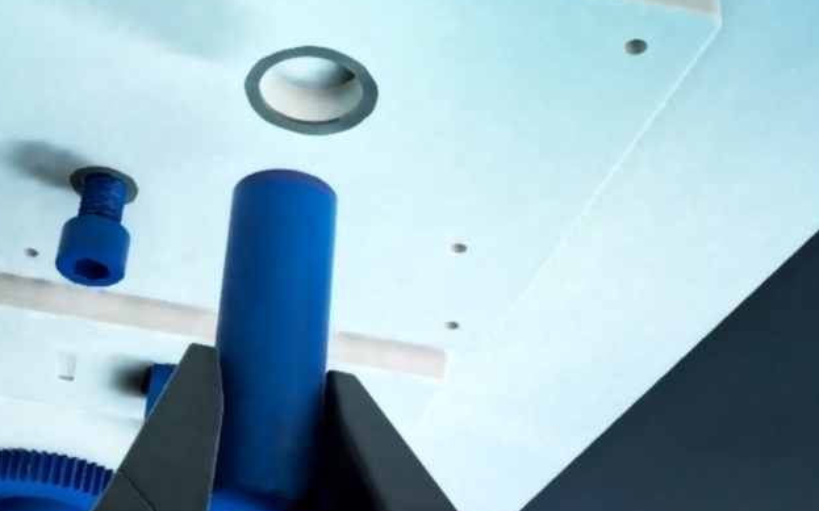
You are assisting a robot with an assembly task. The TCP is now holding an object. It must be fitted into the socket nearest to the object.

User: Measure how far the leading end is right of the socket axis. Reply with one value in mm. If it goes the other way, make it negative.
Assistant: -2.3
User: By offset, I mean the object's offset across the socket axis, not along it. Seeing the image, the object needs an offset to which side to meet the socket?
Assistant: The right
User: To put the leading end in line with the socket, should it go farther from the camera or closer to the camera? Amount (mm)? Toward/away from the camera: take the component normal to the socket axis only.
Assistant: farther, 3.4 mm
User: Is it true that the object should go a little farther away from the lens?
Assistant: Yes
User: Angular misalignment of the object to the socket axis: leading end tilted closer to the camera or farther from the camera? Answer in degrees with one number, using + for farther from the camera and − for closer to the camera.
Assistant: -3
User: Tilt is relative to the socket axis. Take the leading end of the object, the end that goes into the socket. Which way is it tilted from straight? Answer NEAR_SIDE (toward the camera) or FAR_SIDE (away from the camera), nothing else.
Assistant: NEAR_SIDE
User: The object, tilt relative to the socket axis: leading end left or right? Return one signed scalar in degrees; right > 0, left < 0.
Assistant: 0
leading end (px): [285, 196]
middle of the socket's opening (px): [310, 92]
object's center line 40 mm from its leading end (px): [261, 443]
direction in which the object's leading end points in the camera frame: [0.10, -0.87, 0.48]
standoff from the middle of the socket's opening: 23.6 mm
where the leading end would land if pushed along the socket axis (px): [297, 77]
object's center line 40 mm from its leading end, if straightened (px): [260, 438]
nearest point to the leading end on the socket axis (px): [299, 210]
